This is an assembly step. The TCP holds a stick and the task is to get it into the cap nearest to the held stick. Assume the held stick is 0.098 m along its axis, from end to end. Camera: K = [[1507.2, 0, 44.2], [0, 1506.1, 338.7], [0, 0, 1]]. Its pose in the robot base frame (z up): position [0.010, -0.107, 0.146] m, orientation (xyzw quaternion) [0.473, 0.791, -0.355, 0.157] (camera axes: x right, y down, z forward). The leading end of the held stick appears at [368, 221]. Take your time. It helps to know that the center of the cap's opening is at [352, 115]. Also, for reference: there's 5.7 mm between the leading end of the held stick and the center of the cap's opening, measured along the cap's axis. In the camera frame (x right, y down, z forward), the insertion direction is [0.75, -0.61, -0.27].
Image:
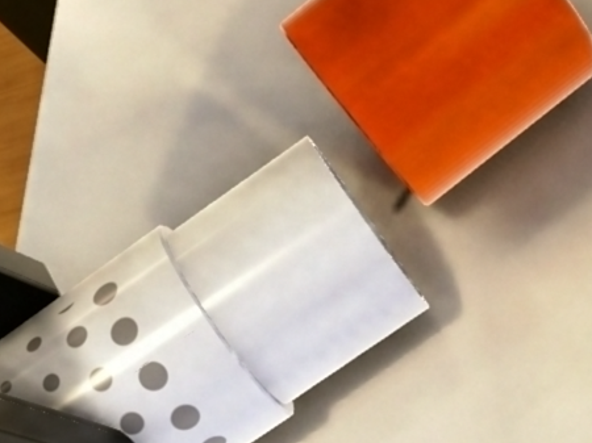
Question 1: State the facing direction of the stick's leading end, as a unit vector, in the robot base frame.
[-0.86, 0.50, -0.06]

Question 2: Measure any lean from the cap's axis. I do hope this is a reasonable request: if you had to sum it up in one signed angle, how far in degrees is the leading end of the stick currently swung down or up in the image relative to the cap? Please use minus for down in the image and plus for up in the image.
-3°

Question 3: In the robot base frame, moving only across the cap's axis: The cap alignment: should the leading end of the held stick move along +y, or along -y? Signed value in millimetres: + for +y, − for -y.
-11

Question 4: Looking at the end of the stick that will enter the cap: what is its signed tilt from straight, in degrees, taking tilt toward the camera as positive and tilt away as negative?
-2°

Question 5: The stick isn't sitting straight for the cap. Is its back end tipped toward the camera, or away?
Toward

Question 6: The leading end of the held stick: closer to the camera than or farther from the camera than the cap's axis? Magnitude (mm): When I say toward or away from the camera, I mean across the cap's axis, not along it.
Unclear from this view: probably between 14 mm closer and 3 mm farther. I'd look again from closer, or from another side.
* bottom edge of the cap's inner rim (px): [420, 199]
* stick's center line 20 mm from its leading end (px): [221, 322]
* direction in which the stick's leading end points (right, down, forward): [0.79, -0.56, -0.24]
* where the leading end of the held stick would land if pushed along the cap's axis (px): [409, 188]
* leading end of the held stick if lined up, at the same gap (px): [313, 147]
